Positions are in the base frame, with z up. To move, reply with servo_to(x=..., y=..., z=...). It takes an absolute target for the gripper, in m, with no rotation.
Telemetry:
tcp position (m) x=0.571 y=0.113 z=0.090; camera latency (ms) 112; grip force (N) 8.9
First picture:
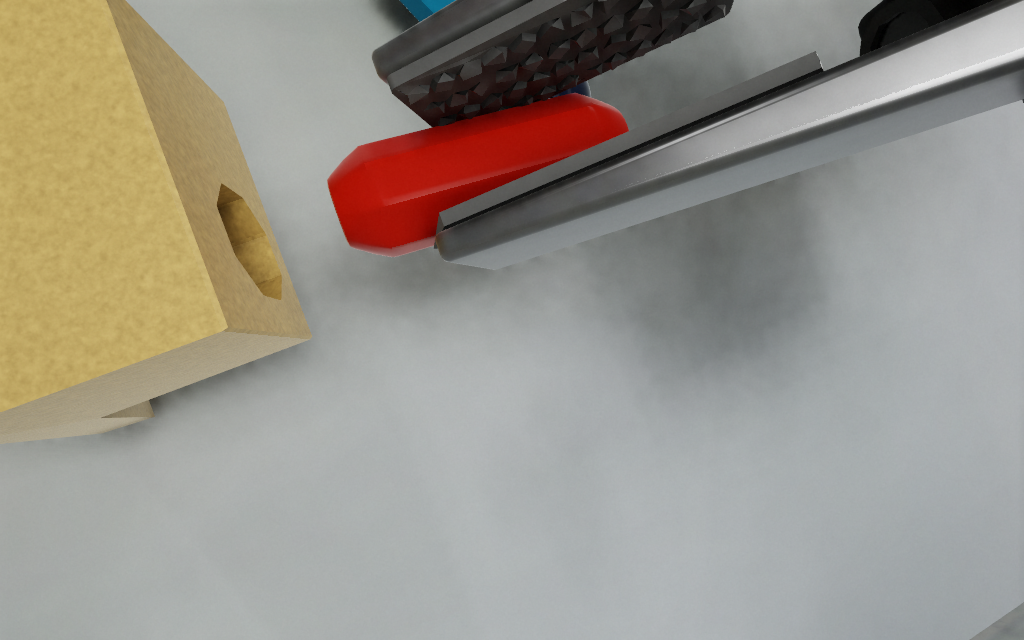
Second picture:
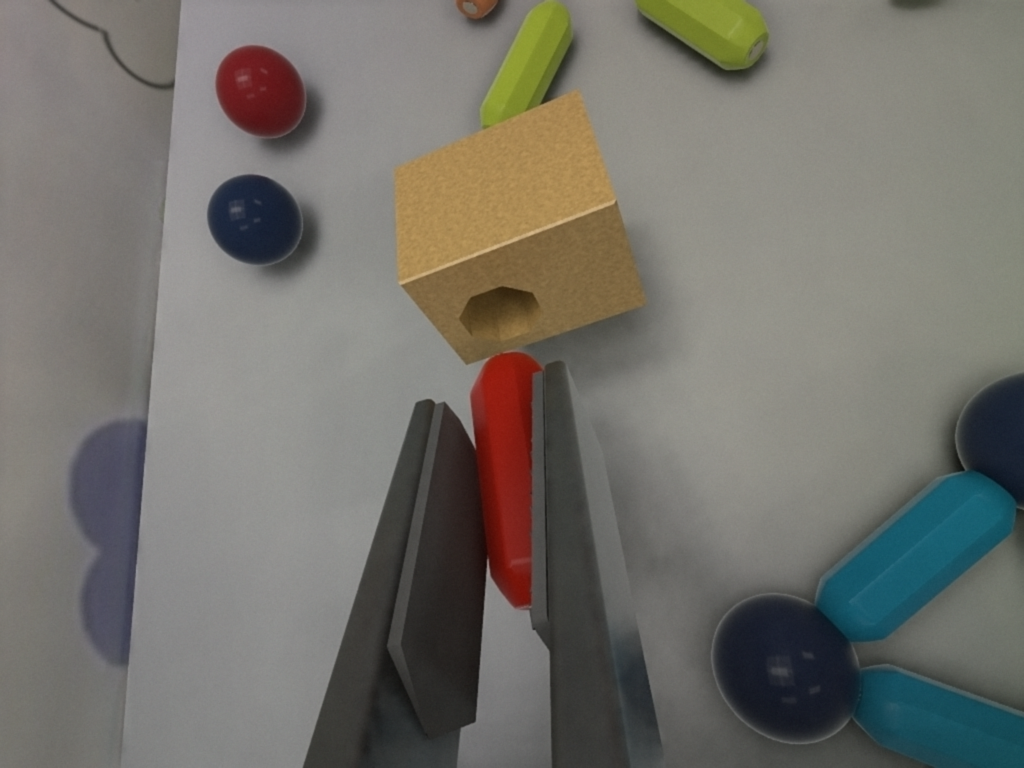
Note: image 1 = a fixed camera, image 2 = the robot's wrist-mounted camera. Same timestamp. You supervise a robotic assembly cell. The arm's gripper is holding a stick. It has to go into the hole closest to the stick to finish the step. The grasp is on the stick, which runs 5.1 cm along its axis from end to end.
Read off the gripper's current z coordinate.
0.090
